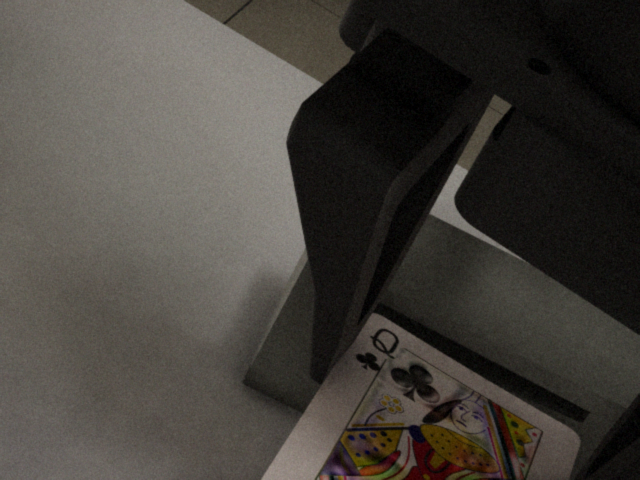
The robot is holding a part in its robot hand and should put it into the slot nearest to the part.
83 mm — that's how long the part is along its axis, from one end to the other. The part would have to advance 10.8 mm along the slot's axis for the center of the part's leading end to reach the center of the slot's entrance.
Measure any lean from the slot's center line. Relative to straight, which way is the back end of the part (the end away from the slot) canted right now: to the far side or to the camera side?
Camera side
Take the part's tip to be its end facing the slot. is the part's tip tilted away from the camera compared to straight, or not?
yes
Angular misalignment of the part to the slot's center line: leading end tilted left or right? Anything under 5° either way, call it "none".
right
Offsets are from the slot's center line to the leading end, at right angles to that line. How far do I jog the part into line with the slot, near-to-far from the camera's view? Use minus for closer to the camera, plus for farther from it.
+5.1 mm
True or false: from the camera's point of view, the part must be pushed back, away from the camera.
True
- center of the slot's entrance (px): (470, 362)
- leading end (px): (475, 372)
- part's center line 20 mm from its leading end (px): (452, 420)
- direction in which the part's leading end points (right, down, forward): [0.33, -0.43, 0.84]
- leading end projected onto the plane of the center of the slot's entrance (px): (480, 345)
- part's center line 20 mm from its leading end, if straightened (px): (465, 426)
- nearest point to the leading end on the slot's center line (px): (464, 389)
